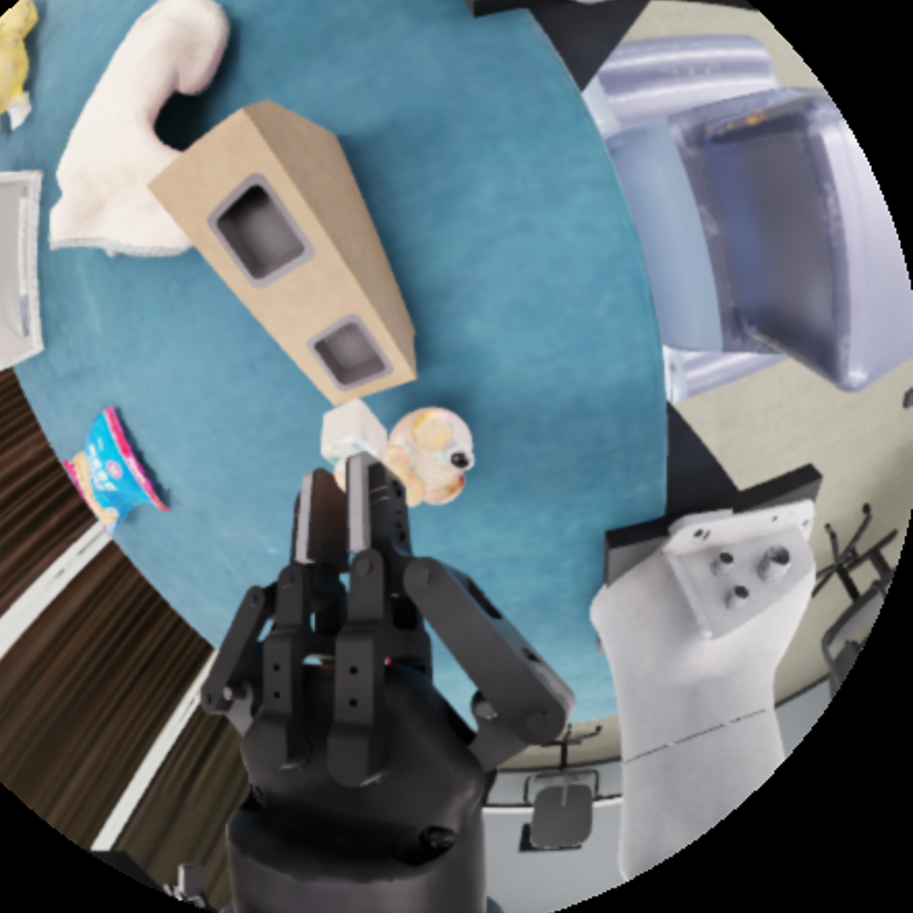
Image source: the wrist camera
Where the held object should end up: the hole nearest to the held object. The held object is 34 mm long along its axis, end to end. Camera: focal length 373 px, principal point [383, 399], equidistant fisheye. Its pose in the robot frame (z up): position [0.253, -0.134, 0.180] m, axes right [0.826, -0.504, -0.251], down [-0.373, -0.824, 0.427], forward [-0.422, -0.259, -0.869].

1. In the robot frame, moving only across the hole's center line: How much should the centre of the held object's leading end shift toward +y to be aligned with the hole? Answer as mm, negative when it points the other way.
15.2
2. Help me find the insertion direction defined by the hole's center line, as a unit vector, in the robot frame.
[0.00, 0.46, -0.89]
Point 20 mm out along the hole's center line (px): [345, 390]
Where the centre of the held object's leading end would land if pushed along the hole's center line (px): [356, 385]
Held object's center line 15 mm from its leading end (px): [353, 451]
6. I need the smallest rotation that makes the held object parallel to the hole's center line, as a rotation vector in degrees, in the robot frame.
[1, -1, 0]
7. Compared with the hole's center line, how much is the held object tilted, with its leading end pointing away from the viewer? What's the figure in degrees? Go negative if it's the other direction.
1
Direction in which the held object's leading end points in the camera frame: [-0.02, -0.75, 0.67]
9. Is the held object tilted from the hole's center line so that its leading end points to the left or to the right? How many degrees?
0°
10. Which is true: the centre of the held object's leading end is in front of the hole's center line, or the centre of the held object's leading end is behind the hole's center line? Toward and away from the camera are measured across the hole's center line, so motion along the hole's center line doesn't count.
Behind
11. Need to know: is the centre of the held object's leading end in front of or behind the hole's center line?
Behind
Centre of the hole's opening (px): [348, 356]
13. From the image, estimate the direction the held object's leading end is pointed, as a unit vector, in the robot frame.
[-0.02, 0.45, -0.89]
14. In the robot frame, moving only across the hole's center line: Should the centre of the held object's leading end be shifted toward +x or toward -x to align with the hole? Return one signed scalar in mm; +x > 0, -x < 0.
8.6
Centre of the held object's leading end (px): [354, 422]
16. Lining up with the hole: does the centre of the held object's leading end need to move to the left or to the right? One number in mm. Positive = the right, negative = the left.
-4.6
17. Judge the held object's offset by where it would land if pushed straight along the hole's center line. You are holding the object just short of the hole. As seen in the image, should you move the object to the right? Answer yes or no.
No
